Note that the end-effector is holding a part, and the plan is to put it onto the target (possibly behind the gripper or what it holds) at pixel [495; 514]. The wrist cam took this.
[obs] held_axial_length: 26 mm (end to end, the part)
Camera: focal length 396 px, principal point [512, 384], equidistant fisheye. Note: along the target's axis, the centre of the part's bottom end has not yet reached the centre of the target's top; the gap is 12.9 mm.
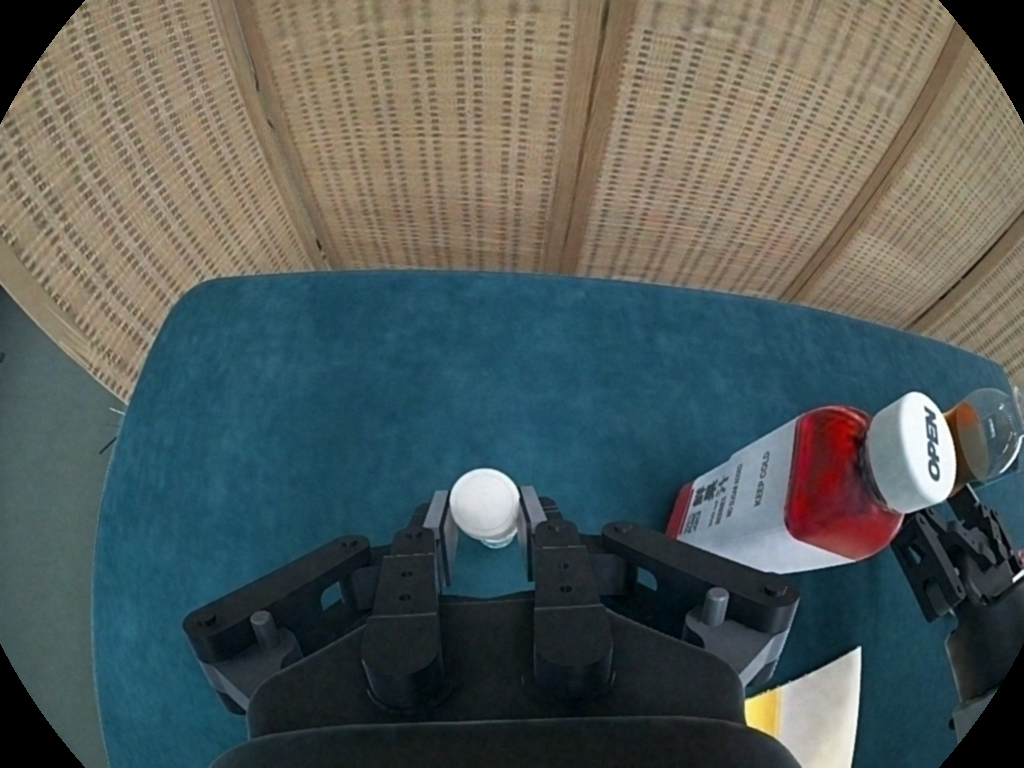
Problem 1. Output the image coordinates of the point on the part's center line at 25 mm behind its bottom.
[484, 502]
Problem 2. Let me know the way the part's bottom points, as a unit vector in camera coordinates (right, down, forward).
[-0.06, 0.42, 0.91]
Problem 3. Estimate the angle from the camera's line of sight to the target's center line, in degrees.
7°
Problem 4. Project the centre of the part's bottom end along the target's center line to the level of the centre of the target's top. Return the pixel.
[486, 514]
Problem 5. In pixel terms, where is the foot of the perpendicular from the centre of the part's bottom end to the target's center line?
[494, 510]
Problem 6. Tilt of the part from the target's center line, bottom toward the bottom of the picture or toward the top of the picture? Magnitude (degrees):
Up, 1°
